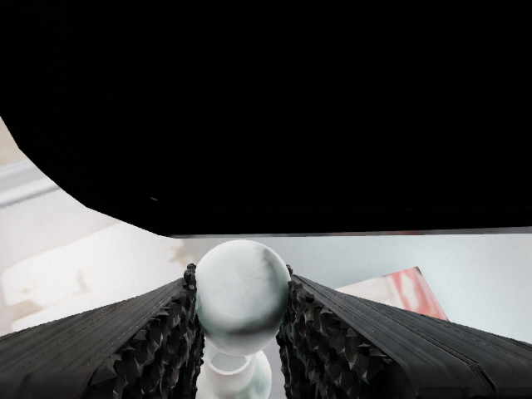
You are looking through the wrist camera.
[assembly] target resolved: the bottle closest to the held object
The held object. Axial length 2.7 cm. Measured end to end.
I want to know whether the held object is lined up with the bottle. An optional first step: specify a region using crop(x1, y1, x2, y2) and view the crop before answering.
crop(140, 199, 340, 399)
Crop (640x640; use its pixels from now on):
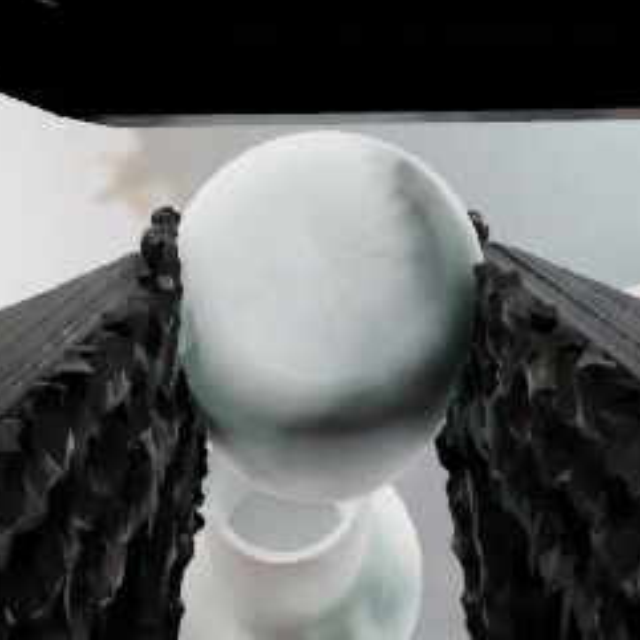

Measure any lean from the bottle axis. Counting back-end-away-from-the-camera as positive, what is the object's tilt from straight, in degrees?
-6 degrees

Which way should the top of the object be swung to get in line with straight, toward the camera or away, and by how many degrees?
Away from the camera, 6°

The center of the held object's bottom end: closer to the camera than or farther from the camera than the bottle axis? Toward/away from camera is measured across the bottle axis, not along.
Farther

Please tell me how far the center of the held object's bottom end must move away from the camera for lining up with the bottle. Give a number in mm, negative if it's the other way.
-1.8

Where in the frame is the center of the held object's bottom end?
(322, 365)

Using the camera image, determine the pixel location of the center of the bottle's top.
(284, 477)

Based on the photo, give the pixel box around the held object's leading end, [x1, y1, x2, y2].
[189, 240, 453, 504]

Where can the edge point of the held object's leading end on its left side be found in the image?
(189, 363)

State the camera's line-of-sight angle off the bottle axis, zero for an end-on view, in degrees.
17

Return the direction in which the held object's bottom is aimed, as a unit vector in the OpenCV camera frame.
[-0.07, 0.50, 0.86]

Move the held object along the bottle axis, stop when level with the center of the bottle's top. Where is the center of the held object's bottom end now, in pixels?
(316, 460)

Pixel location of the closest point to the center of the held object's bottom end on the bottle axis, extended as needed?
(285, 385)
